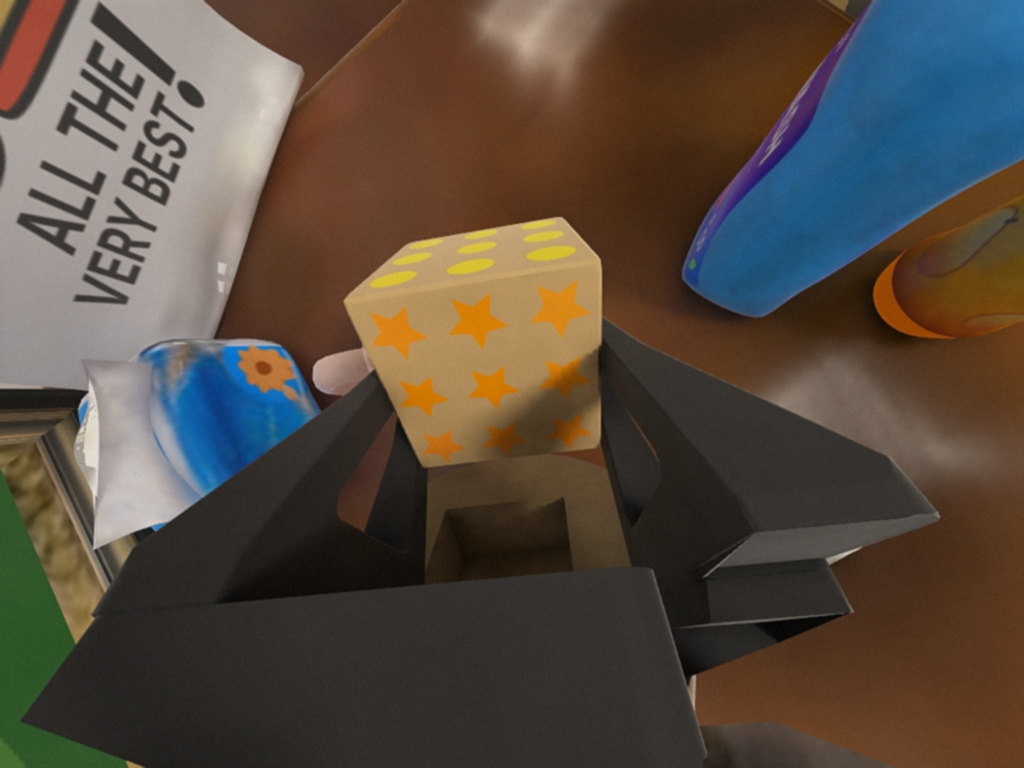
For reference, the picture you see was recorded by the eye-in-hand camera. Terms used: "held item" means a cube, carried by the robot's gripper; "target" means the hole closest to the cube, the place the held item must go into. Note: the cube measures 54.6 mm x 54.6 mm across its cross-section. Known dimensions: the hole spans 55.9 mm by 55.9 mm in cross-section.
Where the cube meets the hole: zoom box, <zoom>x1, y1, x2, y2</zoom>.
<zoom>250, 218, 800, 768</zoom>
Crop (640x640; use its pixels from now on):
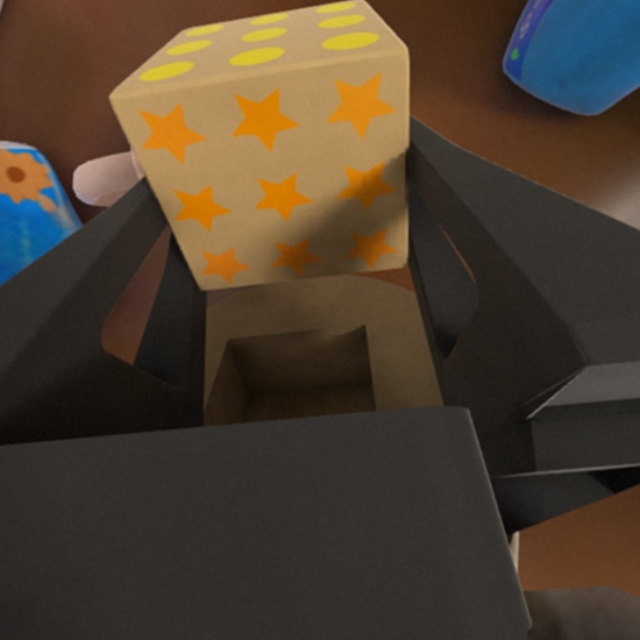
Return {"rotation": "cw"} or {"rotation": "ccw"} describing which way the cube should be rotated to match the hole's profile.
{"rotation": "cw"}
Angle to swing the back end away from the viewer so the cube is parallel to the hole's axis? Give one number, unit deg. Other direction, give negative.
13
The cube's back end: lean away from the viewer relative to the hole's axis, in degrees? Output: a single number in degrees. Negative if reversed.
-13
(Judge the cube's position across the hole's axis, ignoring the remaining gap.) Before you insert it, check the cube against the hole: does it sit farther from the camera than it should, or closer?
Farther
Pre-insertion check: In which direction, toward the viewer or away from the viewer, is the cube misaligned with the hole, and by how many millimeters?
Away from the viewer, 14.9 mm
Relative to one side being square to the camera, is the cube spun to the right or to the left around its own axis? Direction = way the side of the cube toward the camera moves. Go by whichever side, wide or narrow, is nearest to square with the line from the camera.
left
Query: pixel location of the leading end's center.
(301, 215)
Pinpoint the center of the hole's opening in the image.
(287, 393)
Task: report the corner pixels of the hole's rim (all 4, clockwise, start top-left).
(228, 338), (365, 324), (385, 483), (176, 494)
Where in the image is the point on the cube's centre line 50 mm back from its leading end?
(268, 54)
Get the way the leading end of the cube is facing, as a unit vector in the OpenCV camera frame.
[0.15, 0.80, 0.57]
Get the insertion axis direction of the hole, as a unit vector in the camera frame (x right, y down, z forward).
[0.19, 0.91, 0.37]
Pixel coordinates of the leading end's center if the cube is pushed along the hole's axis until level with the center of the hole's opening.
(330, 345)
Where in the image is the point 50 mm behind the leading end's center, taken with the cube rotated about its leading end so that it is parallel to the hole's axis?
(264, 49)
